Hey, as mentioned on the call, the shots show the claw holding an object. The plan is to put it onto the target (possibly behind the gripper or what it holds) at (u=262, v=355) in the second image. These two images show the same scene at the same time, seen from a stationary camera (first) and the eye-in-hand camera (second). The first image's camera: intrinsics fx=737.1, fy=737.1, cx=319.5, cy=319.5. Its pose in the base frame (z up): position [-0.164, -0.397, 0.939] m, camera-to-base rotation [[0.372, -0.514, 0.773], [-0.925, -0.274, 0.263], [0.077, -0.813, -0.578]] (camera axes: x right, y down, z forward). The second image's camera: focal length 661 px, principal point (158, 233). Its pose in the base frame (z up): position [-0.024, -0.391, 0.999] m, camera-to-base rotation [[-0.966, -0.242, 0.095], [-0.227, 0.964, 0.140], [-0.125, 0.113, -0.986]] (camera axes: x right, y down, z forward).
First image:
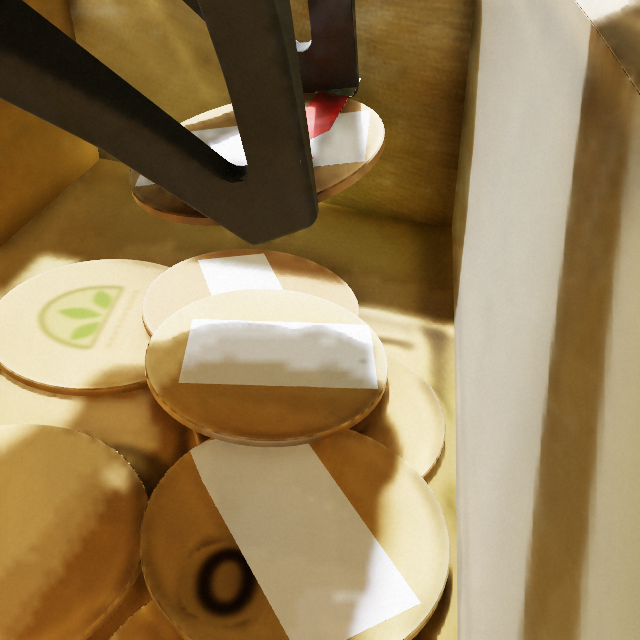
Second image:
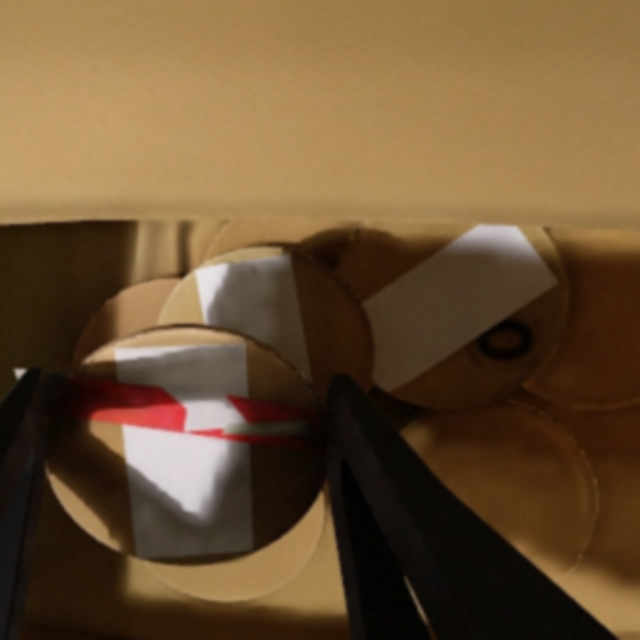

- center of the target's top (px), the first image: (268, 353)
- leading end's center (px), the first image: (257, 155)
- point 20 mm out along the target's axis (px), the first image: (271, 280)
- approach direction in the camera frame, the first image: [-0.08, 0.81, 0.58]
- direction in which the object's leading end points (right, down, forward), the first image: [0.17, 0.77, 0.62]
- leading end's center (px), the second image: (186, 450)
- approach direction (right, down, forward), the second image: [0.13, -0.11, 0.99]
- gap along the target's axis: 41.1 mm
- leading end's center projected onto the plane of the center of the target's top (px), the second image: (199, 380)
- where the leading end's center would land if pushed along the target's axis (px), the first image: (252, 310)
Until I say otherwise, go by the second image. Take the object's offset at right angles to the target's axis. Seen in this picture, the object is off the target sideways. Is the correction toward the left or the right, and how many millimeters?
Toward the right, 15.6 mm
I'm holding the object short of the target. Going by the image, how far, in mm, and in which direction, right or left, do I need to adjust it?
15.6 mm, right
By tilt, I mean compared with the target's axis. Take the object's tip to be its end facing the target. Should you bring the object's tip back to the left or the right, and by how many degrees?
The right, 6°
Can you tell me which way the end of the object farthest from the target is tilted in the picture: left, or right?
Right
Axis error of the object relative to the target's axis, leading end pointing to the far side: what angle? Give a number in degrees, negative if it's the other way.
-13
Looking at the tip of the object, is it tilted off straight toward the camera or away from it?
Toward
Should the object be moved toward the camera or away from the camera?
toward the camera
